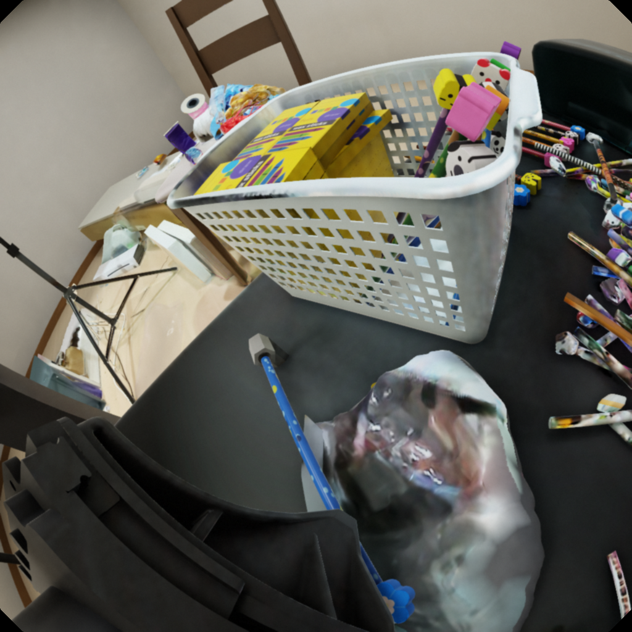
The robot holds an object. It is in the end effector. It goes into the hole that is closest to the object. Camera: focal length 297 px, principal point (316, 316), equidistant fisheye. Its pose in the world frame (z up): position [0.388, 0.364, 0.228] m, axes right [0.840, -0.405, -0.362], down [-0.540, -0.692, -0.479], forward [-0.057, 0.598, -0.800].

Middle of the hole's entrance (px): (264, 358)
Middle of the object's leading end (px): (265, 359)
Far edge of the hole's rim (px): (267, 363)
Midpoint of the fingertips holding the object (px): (338, 519)
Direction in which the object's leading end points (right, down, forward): [-0.38, -0.48, 0.79]
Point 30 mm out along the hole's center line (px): (274, 380)
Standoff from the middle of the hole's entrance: 0.21 cm
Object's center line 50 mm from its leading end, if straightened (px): (282, 399)
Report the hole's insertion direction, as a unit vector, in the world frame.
[-0.14, 0.92, -0.36]
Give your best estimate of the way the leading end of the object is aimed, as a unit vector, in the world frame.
[-0.10, 0.96, -0.26]
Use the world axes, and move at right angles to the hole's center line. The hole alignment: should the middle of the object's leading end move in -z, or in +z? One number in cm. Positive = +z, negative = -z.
0.00
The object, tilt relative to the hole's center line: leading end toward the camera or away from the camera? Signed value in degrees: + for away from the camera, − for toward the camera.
-6.2
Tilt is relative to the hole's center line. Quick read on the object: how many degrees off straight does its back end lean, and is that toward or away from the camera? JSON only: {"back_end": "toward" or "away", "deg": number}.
{"back_end": "away", "deg": 6.2}
